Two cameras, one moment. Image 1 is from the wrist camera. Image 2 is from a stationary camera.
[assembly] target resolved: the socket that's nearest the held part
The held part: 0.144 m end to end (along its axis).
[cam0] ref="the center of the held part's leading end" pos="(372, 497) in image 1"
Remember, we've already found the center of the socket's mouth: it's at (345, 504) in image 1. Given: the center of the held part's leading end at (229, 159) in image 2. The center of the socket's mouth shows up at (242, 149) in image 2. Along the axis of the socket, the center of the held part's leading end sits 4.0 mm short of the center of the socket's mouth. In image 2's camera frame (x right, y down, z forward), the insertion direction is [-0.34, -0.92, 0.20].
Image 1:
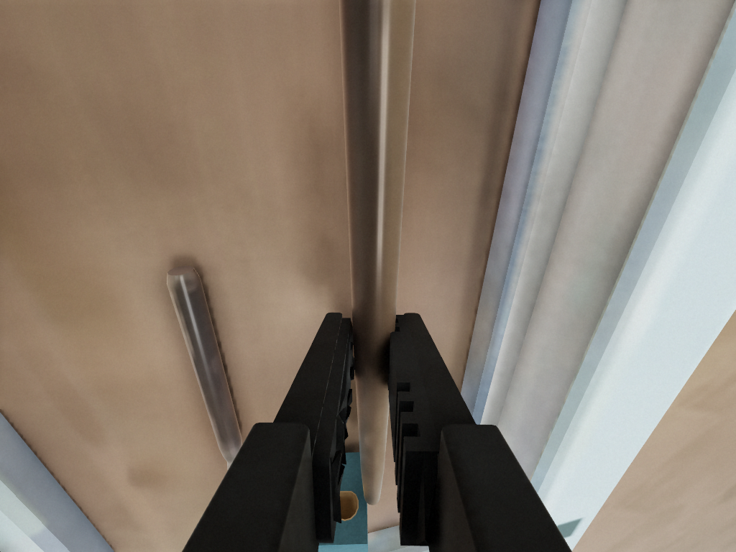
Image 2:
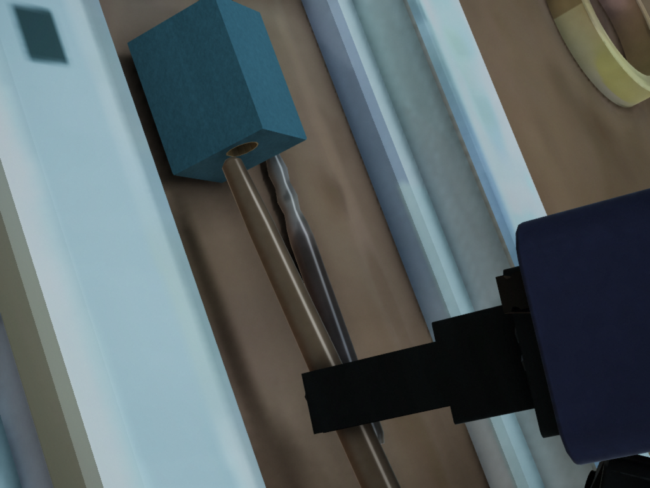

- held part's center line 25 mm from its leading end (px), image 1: (372, 460)
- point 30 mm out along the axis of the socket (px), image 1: (341, 452)
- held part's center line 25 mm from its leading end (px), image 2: (266, 239)
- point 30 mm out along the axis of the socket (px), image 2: (277, 247)
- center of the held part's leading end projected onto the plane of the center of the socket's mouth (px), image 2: (224, 146)
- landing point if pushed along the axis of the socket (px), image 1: (371, 503)
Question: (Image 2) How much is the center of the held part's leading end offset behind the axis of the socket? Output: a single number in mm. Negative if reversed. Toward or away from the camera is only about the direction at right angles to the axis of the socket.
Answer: -9
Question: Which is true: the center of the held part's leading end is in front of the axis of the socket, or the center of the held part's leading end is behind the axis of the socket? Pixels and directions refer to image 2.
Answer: in front
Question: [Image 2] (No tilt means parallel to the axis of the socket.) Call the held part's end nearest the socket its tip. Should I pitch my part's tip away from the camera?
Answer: No.
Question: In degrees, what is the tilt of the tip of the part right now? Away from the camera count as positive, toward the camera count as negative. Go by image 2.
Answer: +2°
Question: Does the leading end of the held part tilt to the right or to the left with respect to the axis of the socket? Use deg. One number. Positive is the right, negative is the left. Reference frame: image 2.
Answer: -5
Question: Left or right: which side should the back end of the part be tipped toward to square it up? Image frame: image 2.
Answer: Left
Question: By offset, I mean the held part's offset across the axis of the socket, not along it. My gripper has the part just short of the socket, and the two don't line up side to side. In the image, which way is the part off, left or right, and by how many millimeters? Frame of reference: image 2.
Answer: Left, 4 mm
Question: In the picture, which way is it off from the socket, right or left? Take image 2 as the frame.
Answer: left
